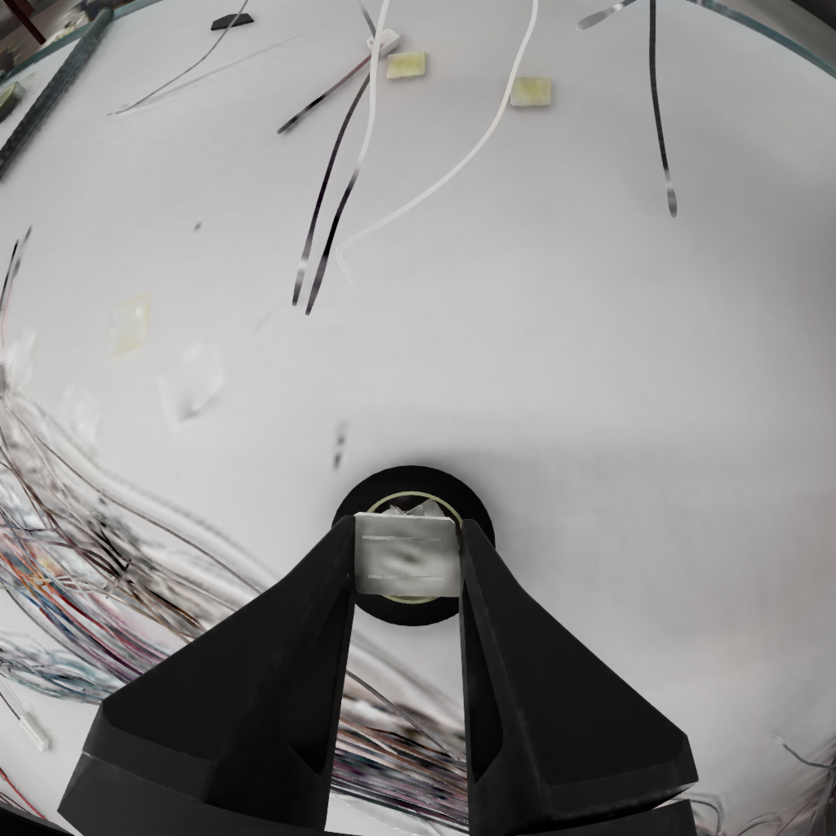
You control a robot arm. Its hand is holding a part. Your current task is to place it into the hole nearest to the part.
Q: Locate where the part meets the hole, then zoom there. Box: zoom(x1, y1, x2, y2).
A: zoom(270, 370, 530, 630)
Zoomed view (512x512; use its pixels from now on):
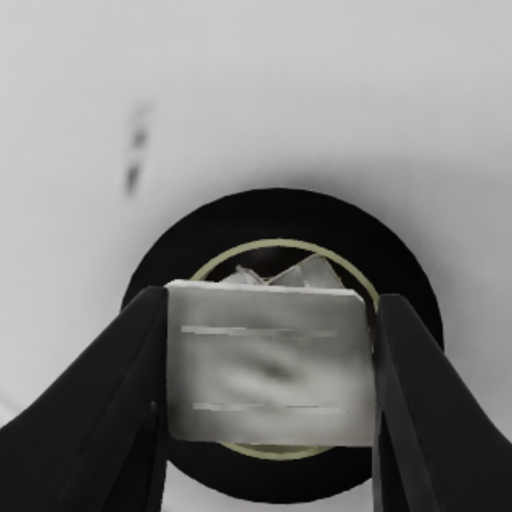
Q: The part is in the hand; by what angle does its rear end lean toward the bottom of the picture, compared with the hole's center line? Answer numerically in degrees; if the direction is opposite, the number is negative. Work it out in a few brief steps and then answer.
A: Leading end at (274, 357)
10 mm back along its center line: (271, 370)
If it were straight, that would be at (270, 373)
The difference has a component of 2.7 px toward the top of the picture
At about 7.72 px/mm, that's 2.7 / 7.72 = 0.3 mm
Its rear end leans asin(0.3 / 10) = 2° that way, so its leading end points toward the bottom of the picture
=> -2
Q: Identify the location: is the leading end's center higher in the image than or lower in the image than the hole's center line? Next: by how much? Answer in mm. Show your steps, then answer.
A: Leading end at (274, 357), hole at (278, 352)
Gap along the axis ≈ 29.7 mm
Pushed straight in, it lands at (282, 323)
Its miss has a component of 29.5 px toward the top of the picture
Scale that way ≈ 5.66 px/mm
Offset = 29.5 / 5.66 = 5.2 mm
=> 5.2 mm higher
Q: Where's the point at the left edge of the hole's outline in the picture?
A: (170, 350)
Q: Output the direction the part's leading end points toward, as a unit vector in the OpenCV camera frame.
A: [0.02, 0.15, 0.99]
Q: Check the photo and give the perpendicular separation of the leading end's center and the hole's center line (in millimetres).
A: 5.2
